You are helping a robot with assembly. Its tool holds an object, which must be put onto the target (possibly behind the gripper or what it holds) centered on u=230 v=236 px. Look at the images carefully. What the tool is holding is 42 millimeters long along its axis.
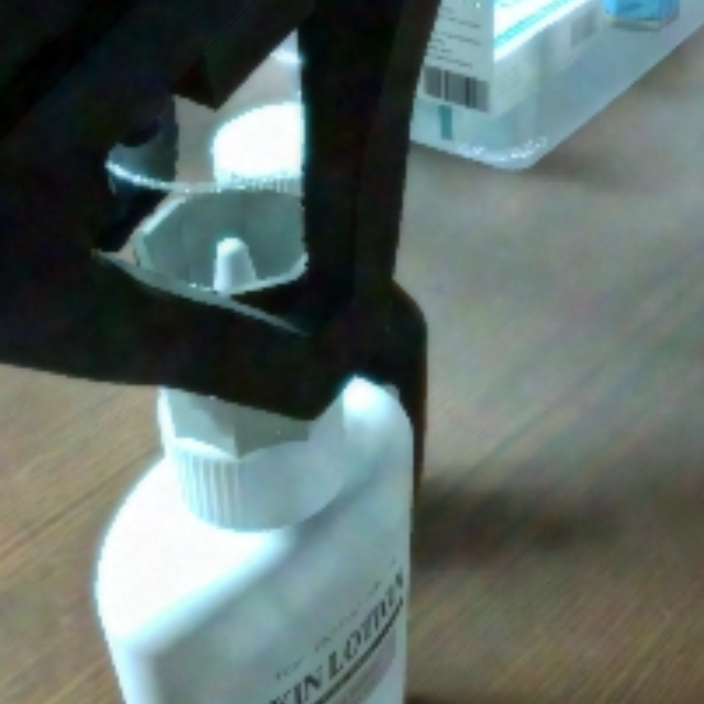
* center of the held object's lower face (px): [216, 114]
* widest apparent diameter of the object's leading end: 264 px
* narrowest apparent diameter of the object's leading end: 140 px
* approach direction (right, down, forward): [0.15, 0.74, 0.66]
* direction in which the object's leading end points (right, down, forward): [0.15, 0.68, 0.72]
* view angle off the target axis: 57°
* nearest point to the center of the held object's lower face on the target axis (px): [214, 113]
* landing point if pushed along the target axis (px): [232, 238]
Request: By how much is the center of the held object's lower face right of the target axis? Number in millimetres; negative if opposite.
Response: 0.3
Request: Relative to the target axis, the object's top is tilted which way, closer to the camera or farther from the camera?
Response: closer
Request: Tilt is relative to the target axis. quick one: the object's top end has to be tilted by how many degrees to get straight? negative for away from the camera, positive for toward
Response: -5°
